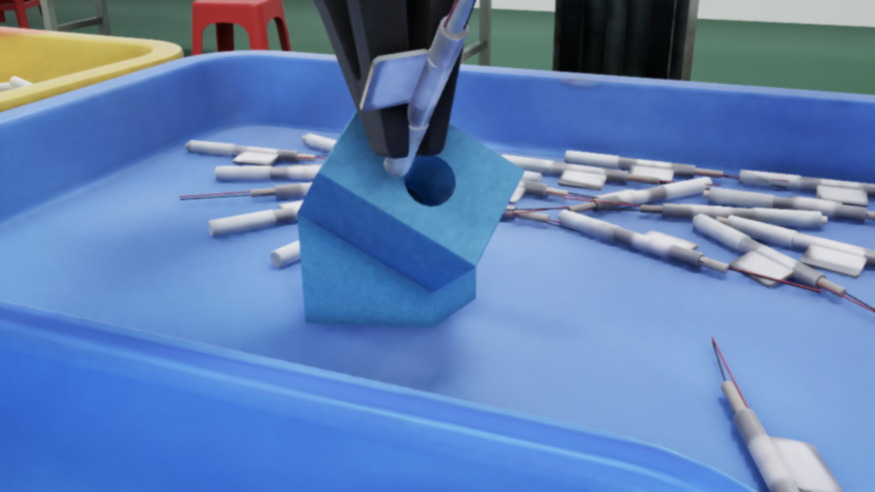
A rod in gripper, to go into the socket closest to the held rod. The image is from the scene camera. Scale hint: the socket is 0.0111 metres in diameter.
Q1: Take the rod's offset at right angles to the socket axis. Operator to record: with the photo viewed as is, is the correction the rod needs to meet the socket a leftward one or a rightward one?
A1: Rightward

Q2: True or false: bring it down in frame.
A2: True

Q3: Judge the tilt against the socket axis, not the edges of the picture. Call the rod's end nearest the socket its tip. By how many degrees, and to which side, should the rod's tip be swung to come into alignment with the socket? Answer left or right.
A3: 3 degrees, left

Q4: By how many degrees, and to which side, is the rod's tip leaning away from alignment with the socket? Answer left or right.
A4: 3 degrees, right

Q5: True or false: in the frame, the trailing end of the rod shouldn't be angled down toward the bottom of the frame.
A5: False

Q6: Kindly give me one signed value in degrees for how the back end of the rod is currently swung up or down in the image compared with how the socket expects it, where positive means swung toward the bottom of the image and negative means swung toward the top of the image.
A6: -8°
